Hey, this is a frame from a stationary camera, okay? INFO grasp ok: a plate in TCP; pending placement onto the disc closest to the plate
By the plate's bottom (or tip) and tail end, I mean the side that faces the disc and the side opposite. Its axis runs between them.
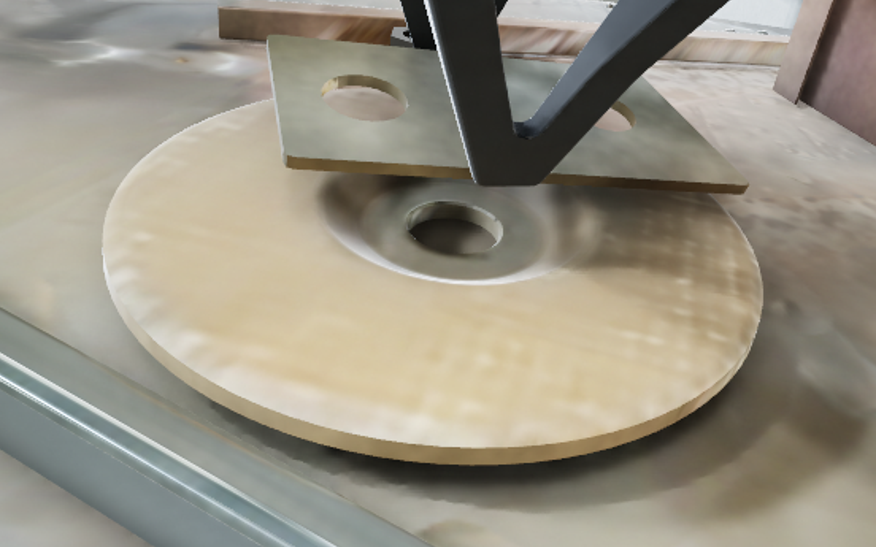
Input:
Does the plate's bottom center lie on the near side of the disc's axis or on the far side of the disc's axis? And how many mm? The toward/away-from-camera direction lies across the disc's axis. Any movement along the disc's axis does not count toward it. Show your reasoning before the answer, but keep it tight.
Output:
Bottom at (510, 121), disc at (459, 201)
Gap along the axis ≈ 15.6 mm
Pushed straight on, it lands at (500, 177)
Its miss has a component of 29.7 px to the far side
Scale that way ≈ 1.96 px/mm
Offset = 29.7 / 1.96 = 15.2 mm
Answer: far side, 15.2 mm

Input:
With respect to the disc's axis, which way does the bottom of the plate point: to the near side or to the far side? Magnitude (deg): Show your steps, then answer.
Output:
If it were straight, the plate would be seen about 67° from end-on
It's seen about 59° from end-on
Its tail end leans 67 - 59 = 8° to the near side, so its bottom points to the far side
Answer: far side, 8 deg

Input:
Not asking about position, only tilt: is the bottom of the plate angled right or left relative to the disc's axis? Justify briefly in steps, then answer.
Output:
Bottom at (510, 121)
10 mm back along its center line: (520, 85)
If it were straight, that would be at (516, 82)
The difference has a component of 4.2 px right
At about 4.26 px/mm, that's 4.2 / 4.26 = 1.0 mm
Its tail end leans asin(1.0 / 10) = 6° that way, so its bottom points left
Answer: left

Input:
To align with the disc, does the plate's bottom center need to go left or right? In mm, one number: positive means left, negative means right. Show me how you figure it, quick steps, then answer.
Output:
Bottom at (510, 121), disc at (459, 201)
Gap along the axis ≈ 15.6 mm
Pushed straight on, it lands at (500, 177)
Its miss has a component of 37.0 px right
Scale that way ≈ 4.12 px/mm
Offset = 37.0 / 4.12 = 9.0 mm
Answer: 9.0

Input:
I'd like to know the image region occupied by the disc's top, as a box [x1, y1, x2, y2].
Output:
[109, 84, 760, 436]

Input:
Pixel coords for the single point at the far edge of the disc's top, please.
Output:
(481, 92)

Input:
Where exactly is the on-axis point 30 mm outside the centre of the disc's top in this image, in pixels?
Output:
(476, 80)
